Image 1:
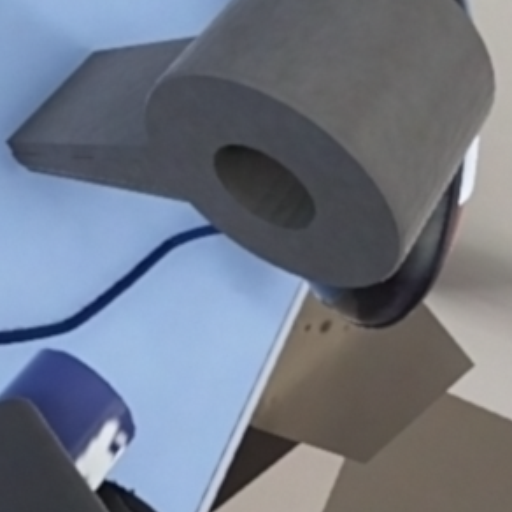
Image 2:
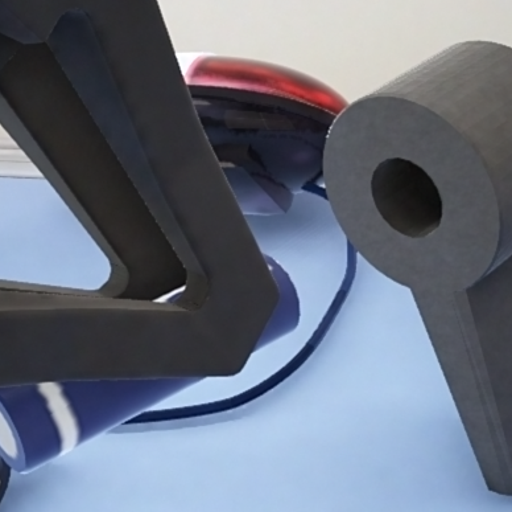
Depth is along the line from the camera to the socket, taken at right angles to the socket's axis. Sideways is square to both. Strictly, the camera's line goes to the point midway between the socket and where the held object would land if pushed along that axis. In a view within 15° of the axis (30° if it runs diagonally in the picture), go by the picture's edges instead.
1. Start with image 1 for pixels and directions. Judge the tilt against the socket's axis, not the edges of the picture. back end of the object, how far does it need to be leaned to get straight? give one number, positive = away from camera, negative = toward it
+8°

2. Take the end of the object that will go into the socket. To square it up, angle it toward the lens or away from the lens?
Toward the lens

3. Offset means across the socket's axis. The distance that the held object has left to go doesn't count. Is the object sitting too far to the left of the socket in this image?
Yes

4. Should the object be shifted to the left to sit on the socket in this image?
No

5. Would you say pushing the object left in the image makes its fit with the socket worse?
Yes
